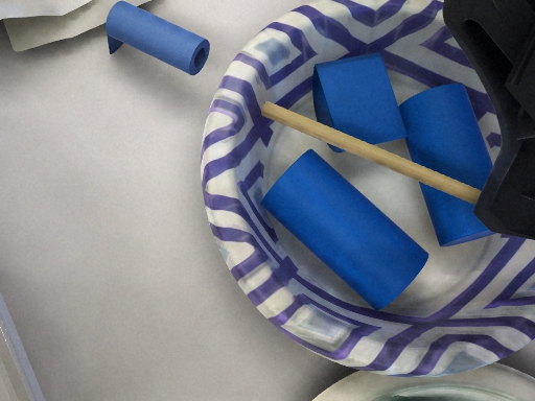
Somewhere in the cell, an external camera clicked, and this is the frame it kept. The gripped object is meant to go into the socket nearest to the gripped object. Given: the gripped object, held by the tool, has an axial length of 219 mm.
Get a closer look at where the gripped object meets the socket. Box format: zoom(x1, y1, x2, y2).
zoom(170, 0, 370, 200)
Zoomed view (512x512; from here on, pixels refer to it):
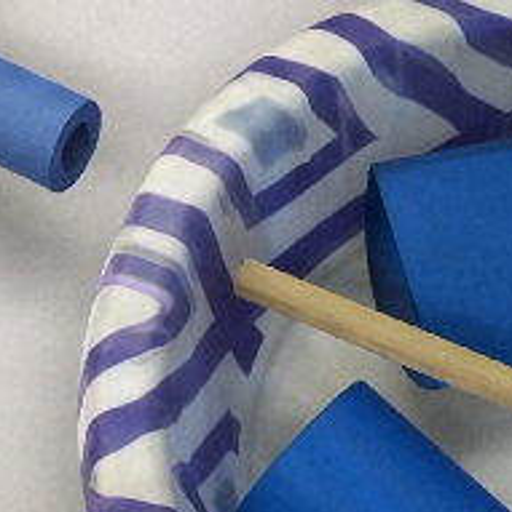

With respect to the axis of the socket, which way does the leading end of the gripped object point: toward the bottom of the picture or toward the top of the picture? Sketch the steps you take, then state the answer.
Leading end at [241, 276]
30 mm back along its center line: [420, 351]
If it were straight, that would be at [420, 361]
The difference has a component of 9.9 px toward the top of the picture
At about 6.96 px/mm, that's 9.9 / 6.96 = 1.4 mm
Its rear end leans asin(1.4 / 30) = 3° that way, so its leading end points toward the bottom of the picture
=> Down

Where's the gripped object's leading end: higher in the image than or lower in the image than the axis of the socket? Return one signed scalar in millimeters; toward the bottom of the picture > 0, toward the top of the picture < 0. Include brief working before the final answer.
Leading end at [241, 276], socket at [75, 147]
Gap along the axis ≈ 31.1 mm
Pushed straight in, it lands at [64, 191]
Its miss has a component of 44.9 px toward the bottom of the picture
Scale that way ≈ 6.62 px/mm
Offset = 44.9 / 6.62 = 6.8 mm
=> 6.8

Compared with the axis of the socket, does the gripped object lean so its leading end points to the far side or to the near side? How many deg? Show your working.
If it were straight, the gripped object would be seen about 74° from end-on
It's seen about 68° from end-on
Its rear end leans 74 - 68 = 6° to the near side, so its leading end points to the far side
=> Far side, 6°

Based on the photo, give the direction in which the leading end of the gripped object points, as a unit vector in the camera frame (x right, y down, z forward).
[-0.86, -0.41, 0.31]

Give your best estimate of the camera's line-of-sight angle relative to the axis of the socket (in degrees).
67°

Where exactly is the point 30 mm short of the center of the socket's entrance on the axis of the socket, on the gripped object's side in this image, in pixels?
[248, 228]

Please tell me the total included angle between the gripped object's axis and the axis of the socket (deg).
7°
